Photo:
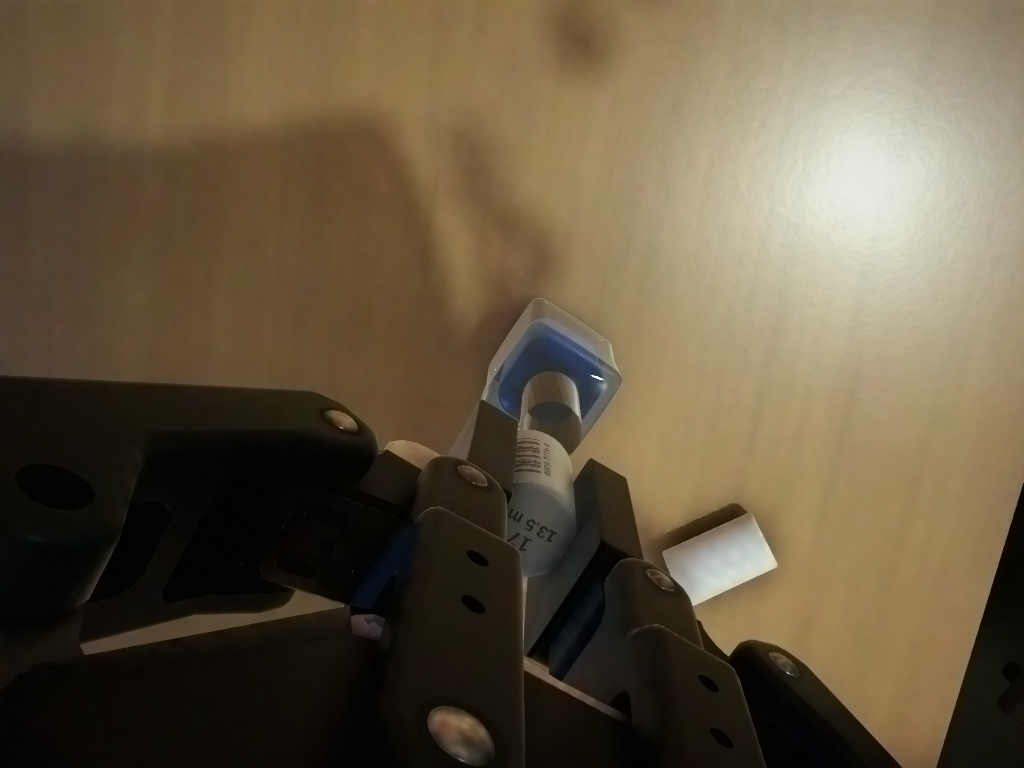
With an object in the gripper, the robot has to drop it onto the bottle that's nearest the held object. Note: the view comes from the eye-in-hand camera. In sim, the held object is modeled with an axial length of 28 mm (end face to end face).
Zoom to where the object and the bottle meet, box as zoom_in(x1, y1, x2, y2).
zoom_in(440, 350, 650, 560)
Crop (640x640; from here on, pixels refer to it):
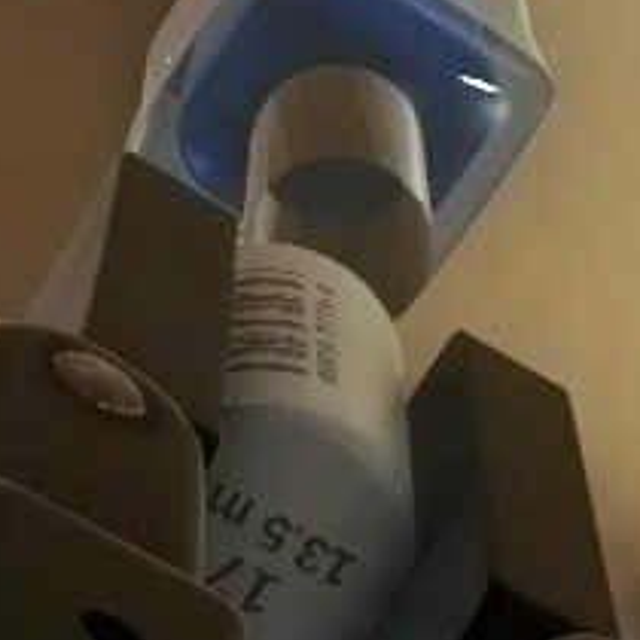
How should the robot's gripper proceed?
Move the object 5 mm right and 2 mm to the near side. Then guide it straight on.
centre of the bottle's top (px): (337, 247)
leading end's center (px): (264, 373)
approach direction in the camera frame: [0.04, -0.26, 0.96]
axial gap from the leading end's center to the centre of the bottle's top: 20 mm
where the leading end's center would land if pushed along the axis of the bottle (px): (270, 272)
